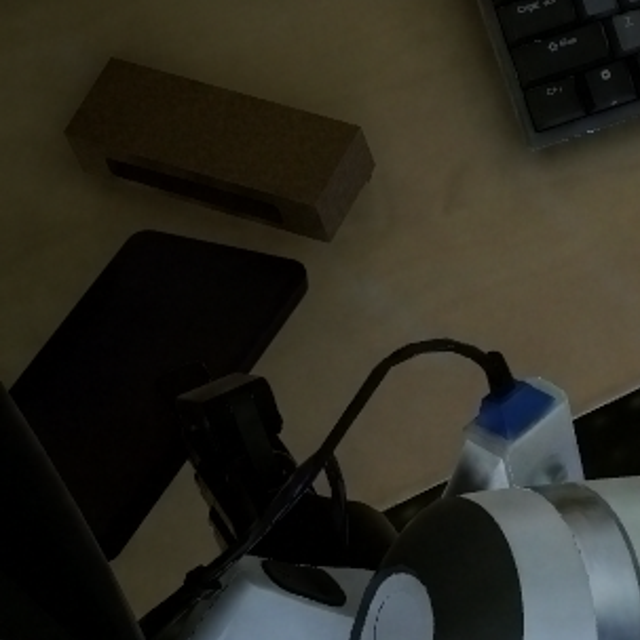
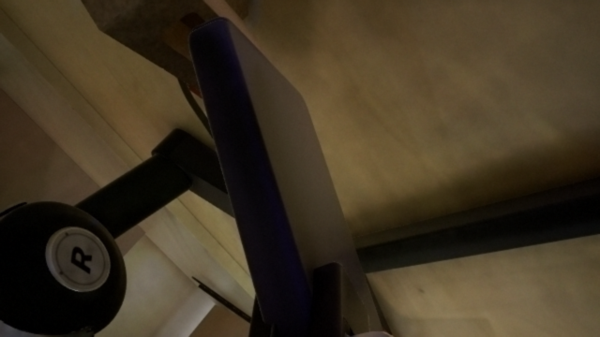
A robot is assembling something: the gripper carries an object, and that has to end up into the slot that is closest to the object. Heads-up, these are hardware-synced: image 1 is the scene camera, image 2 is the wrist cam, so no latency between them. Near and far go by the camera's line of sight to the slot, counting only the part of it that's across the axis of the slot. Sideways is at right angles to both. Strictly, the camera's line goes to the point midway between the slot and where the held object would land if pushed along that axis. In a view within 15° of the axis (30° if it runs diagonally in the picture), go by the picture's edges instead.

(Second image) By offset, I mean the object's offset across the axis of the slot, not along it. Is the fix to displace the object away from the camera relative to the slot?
Yes
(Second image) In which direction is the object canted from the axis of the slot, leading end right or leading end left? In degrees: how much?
right, 16°
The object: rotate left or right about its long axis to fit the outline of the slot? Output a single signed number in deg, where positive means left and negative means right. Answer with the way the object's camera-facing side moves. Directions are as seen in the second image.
-1
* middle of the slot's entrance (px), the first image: [193, 190]
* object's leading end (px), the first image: [225, 252]
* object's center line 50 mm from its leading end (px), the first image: [169, 326]
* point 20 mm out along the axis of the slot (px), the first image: [171, 226]
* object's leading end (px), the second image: [253, 63]
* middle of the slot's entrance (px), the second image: [224, 63]
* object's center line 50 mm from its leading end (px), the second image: [296, 199]
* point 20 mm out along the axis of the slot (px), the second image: [251, 103]
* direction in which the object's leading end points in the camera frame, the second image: [-0.30, -0.92, 0.25]
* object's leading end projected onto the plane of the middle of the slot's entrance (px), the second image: [226, 24]
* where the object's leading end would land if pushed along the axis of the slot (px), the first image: [245, 219]
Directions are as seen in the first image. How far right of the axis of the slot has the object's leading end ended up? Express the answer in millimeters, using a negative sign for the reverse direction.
+25
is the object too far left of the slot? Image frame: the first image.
no
